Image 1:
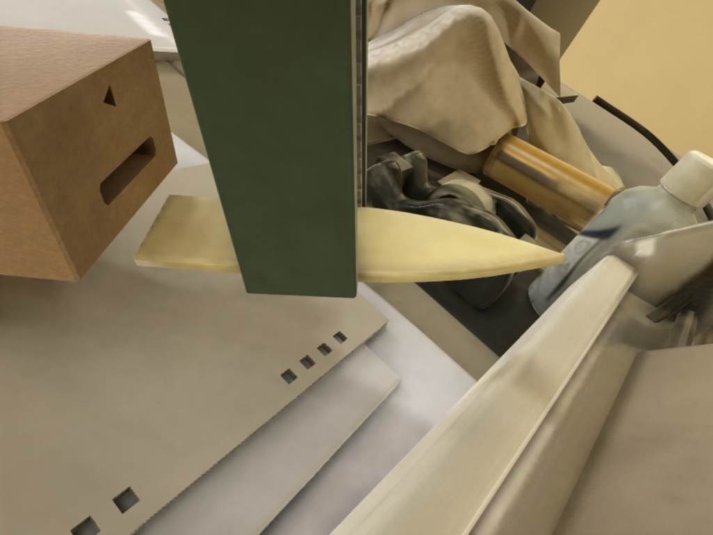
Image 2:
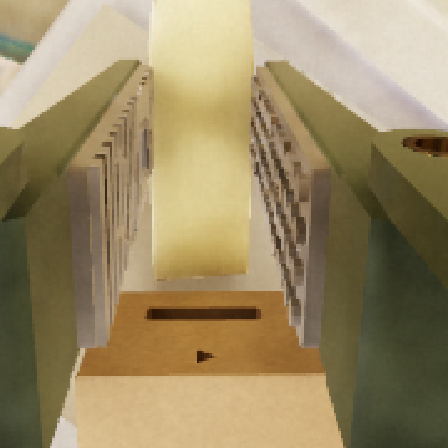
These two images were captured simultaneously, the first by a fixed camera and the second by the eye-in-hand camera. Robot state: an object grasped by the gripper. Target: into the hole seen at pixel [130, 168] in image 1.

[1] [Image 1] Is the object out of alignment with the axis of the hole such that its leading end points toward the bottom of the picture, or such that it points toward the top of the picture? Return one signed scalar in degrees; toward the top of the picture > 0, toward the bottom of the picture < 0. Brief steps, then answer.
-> Leading end at [152, 227]
50 mm back along its center line: [357, 242]
If it were straight, that would be at [357, 247]
The difference has a component of 4.9 px toward the top of the picture
At about 4.15 px/mm, that's 4.9 / 4.15 = 1.2 mm
Its rear end leans asin(1.2 / 50) = 1° that way, so its leading end points toward the bottom of the picture
Final answer: -1

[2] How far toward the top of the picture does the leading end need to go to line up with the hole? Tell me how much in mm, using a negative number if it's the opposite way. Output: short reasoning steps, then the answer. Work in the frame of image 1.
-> Leading end at [152, 227], hole at [130, 168]
Gap along the axis ≈ 0.5 mm
Pushed straight in, it lands at [150, 227]
Its miss has a component of 57.4 px toward the bottom of the picture
Scale that way ≈ 4.37 px/mm
Offset = 57.4 / 4.37 = 13.1 mm
Final answer: 13.1

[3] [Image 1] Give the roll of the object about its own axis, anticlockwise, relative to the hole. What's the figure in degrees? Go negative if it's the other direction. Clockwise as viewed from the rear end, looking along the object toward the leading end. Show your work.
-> Across its leading end, its midline runs from [133, 262] to [169, 197]
Matched to the hole, that would run from [131, 256] to [170, 203]
So it's rolled about 9° anticlockwise
Final answer: 9

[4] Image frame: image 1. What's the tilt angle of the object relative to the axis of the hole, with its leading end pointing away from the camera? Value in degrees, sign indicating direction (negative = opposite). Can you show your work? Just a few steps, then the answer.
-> If it were straight, the object would be seen about 64° from end-on
It's seen about 63° from end-on
Its rear end leans 64 - 63 = 1° nearer to the camera, so its leading end points further from the camera
Final answer: 1

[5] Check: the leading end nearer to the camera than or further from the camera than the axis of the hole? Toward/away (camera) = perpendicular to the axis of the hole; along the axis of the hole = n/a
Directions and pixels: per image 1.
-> further

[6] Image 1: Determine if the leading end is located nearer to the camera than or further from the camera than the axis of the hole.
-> further

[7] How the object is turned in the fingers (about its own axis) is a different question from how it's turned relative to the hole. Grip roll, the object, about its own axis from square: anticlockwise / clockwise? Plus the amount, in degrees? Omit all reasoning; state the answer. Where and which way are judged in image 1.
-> 9 degrees anticlockwise
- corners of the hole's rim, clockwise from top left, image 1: [98, 185], [151, 134], [156, 154], [106, 207]
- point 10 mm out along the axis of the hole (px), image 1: [176, 172]
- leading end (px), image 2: [201, 275]
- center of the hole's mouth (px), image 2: [204, 313]
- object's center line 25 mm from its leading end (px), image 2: [201, 174]
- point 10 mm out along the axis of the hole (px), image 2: [204, 268]
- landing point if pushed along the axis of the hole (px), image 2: [201, 277]
